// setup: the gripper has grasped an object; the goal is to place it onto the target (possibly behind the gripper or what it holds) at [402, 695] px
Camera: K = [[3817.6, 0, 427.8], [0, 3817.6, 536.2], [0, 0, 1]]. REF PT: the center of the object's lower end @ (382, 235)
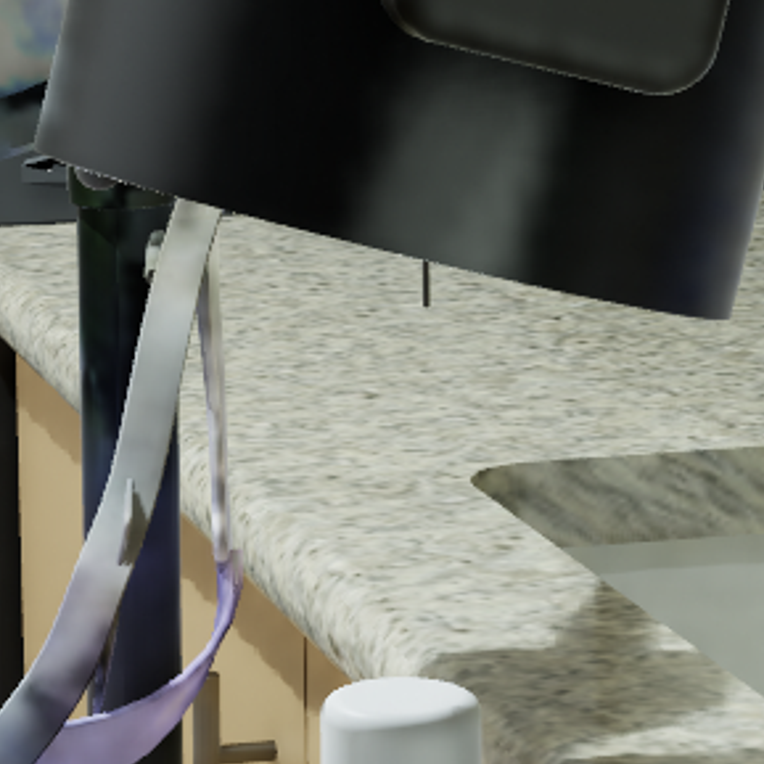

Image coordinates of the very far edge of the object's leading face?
(373, 218)

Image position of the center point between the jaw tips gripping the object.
(450, 85)

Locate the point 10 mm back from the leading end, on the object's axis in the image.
(415, 99)

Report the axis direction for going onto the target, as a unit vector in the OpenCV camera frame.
[0.00, 0.97, 0.24]

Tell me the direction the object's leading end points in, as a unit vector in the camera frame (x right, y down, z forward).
[-0.24, 0.96, 0.12]

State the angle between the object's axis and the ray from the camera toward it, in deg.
87

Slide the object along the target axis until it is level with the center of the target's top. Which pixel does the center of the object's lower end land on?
(383, 698)

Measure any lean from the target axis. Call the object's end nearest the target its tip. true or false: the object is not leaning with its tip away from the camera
true

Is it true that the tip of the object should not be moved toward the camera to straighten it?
Yes

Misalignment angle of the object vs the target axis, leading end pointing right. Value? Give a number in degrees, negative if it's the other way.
-14

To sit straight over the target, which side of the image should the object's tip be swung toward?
Right

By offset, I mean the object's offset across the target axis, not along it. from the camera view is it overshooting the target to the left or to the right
to the left

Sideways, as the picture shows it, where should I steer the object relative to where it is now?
Further right
